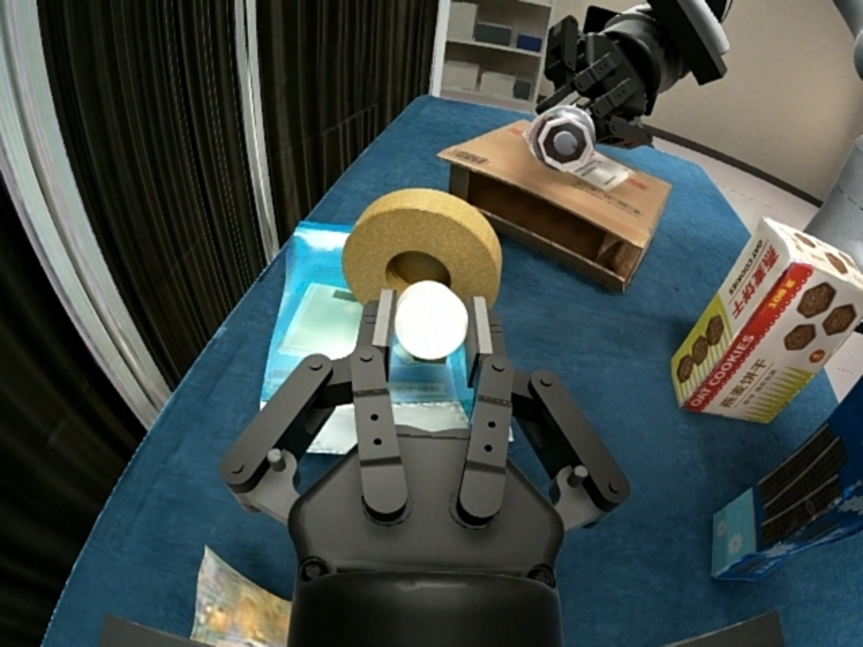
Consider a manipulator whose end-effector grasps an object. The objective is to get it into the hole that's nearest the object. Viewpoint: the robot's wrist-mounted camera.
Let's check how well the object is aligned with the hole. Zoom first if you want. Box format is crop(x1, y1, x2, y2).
crop(350, 240, 520, 410)
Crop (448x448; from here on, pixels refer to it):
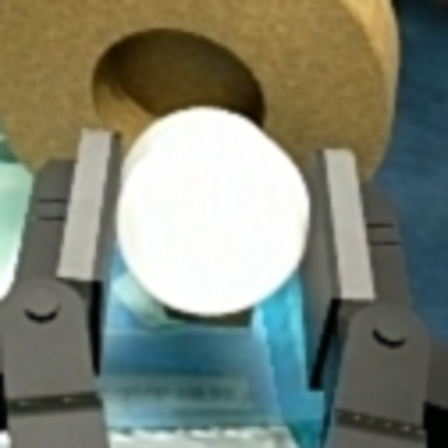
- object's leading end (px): [201, 187]
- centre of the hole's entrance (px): [177, 102]
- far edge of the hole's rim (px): [158, 163]
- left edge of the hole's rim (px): [92, 75]
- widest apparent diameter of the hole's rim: 178 px
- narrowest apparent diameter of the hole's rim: 135 px
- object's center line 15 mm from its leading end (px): [209, 210]
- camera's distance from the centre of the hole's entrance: 23.7 cm
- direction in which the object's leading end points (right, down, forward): [-0.10, -0.30, 0.95]
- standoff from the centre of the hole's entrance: 0.031 m
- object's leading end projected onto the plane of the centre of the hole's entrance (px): [231, 88]
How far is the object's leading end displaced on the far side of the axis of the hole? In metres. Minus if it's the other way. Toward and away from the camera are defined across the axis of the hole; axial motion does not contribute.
-0.008
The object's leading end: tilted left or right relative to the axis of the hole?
left
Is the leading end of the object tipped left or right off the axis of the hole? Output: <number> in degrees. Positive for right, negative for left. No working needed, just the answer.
-9
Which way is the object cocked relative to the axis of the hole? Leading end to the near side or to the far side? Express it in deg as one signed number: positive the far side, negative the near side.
+31
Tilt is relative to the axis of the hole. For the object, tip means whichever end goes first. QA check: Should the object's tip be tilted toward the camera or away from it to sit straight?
The tip should be tilted 31° toward the camera.
